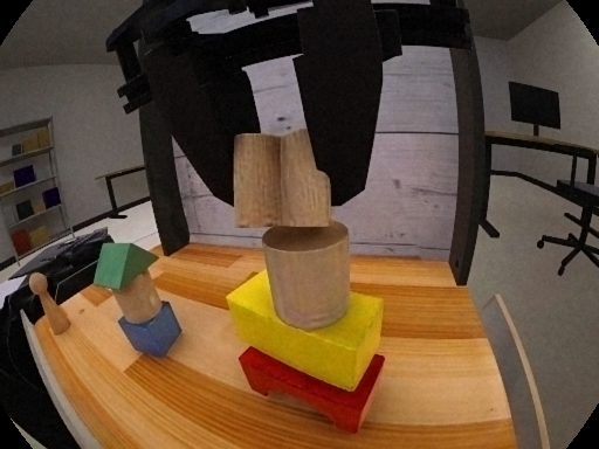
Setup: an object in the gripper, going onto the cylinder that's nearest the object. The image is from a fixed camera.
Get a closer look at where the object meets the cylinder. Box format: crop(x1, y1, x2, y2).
crop(180, 90, 390, 300)
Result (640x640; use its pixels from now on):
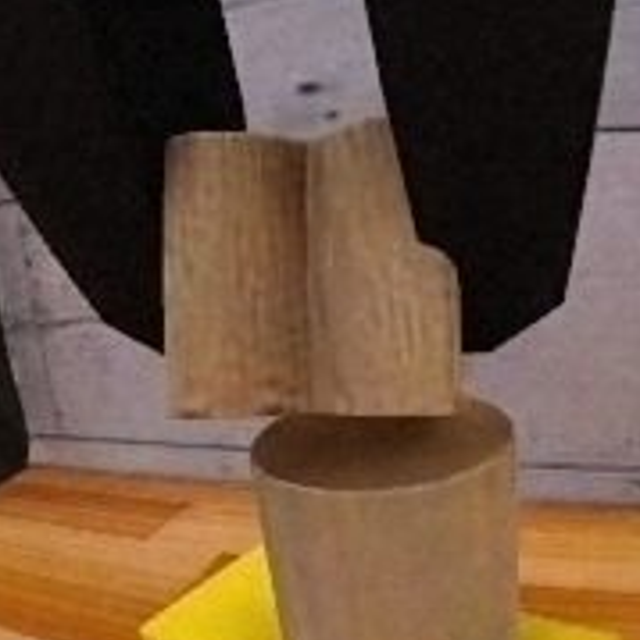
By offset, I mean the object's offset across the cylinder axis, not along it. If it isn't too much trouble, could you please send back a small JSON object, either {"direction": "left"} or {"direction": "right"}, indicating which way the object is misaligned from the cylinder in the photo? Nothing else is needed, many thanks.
{"direction": "left"}
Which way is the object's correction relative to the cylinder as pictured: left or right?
Right
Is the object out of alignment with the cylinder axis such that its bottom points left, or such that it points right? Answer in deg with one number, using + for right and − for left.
-5
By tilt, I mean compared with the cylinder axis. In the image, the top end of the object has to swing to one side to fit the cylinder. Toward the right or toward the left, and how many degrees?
Toward the left, 5°
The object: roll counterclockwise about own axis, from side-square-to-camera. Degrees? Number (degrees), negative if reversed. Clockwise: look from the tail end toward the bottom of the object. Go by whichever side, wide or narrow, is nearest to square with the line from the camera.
-9
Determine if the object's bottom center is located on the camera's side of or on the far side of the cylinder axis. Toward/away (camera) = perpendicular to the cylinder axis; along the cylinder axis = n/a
camera's side
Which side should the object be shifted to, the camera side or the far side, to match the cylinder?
The far side, 5.9 mm.
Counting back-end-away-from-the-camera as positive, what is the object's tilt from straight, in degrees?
16 degrees
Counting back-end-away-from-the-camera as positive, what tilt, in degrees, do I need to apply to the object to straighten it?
-16 degrees
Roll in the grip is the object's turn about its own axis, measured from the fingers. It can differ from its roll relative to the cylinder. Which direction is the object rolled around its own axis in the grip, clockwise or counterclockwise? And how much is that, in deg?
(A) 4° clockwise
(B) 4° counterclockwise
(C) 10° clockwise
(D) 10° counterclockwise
D
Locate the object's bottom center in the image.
[327, 408]
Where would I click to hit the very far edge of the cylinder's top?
[373, 390]
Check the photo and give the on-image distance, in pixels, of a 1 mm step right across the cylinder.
9.4
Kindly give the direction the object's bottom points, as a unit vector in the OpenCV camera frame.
[0.03, 1.00, 0.06]
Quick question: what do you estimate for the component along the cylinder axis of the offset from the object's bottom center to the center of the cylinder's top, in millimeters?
5.3
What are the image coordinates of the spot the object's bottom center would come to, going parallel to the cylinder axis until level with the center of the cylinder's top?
[333, 458]
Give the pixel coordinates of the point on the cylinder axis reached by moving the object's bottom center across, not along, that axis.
[376, 384]
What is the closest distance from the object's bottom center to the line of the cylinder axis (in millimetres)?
7.8
